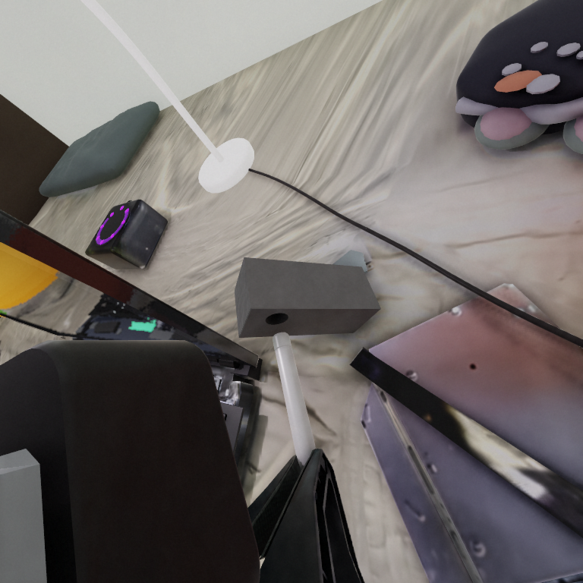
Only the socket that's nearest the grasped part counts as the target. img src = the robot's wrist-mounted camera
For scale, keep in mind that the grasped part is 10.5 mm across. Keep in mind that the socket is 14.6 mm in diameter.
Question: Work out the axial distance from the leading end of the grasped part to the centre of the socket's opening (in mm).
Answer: 8.8
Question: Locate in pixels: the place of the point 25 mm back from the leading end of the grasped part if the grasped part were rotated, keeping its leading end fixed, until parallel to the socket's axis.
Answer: x=287, y=374
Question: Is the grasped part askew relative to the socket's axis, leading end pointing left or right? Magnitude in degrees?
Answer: 1° left
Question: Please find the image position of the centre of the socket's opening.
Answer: x=276, y=319
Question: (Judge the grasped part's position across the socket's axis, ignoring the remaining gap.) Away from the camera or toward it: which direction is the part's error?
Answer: Away from the camera.
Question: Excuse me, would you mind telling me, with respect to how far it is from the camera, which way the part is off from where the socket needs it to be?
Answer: Too far from the camera
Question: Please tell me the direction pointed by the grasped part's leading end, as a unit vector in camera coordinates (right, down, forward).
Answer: [-0.22, -0.82, 0.52]
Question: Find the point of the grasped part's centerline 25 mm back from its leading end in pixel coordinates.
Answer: x=288, y=374
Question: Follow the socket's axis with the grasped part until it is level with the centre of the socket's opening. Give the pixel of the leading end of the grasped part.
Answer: x=277, y=322
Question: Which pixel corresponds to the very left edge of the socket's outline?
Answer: x=265, y=321
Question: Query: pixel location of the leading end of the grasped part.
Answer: x=280, y=334
